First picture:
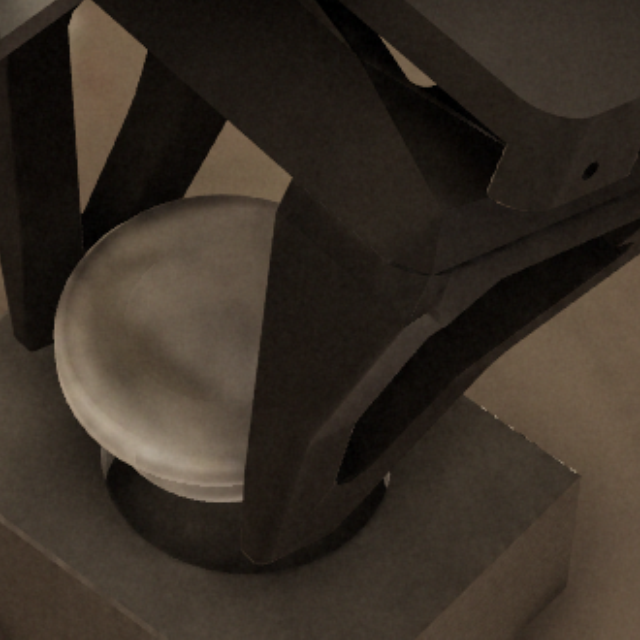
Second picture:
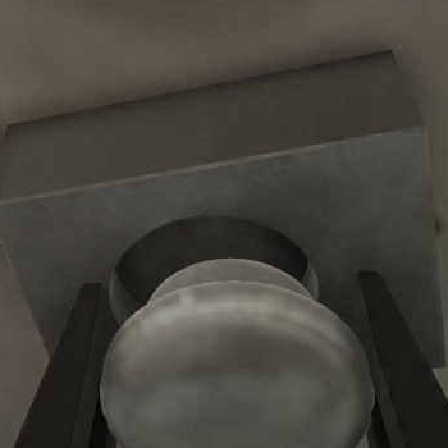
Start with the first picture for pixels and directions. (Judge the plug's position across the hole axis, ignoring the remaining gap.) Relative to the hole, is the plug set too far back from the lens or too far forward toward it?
Too far back from the lens, 1.0 mm.
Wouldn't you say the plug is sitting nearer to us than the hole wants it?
No
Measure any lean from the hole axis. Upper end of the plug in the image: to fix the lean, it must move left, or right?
right
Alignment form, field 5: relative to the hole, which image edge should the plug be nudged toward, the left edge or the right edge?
Right edge
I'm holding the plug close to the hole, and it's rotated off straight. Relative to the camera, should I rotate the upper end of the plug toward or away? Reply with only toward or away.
away
